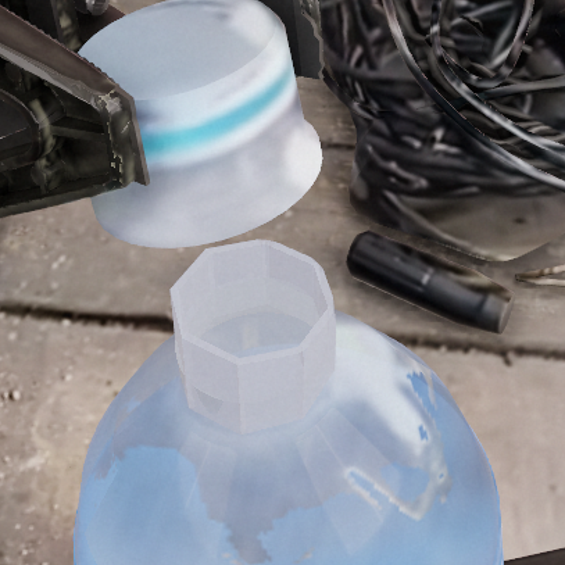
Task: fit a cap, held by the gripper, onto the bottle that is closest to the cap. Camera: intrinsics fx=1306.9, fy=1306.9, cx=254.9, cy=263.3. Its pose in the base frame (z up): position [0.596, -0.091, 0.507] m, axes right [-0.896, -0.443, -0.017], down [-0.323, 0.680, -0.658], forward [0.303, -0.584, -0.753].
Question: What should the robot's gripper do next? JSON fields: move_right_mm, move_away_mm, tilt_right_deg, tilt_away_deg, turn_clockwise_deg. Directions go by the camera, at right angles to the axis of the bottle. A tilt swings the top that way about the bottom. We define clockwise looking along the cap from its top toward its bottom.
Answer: {"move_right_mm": 6.0, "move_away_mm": 5.6, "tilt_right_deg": 10, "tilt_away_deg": -12, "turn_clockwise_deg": 0}
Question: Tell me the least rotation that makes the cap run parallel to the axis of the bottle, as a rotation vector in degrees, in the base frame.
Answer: [-5, -15, 0]
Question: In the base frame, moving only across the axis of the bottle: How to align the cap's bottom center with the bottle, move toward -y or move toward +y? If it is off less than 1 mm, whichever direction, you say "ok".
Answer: -y
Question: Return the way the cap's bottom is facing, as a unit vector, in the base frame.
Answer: [-0.25, 0.09, -0.96]
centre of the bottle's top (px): [251, 299]
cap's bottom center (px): [207, 176]
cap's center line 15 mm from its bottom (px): [182, 89]
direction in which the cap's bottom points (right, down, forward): [0.21, 0.77, 0.60]
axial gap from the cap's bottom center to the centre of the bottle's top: 35.2 mm
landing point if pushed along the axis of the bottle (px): [216, 326]
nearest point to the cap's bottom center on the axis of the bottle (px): [246, 148]
